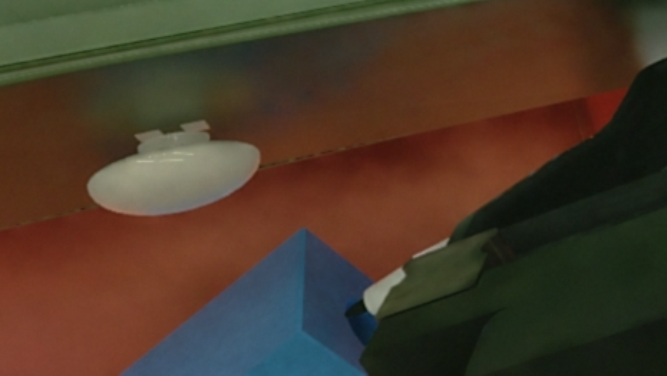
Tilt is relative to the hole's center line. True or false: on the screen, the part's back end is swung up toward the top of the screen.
False
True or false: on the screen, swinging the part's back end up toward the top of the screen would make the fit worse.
False
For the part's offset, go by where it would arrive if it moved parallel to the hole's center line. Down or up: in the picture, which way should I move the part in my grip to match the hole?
down
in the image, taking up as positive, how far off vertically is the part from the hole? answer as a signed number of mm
+4 mm
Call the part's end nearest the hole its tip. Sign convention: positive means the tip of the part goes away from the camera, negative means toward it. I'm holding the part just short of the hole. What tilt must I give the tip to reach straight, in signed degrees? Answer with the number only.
-5
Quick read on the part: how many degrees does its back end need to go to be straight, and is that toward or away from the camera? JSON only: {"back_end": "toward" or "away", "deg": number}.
{"back_end": "away", "deg": 5}
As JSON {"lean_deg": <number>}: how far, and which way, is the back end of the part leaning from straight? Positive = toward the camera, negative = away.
{"lean_deg": 5}
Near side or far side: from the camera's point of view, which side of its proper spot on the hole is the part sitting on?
Near side
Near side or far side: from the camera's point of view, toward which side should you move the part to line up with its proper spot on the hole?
Far side
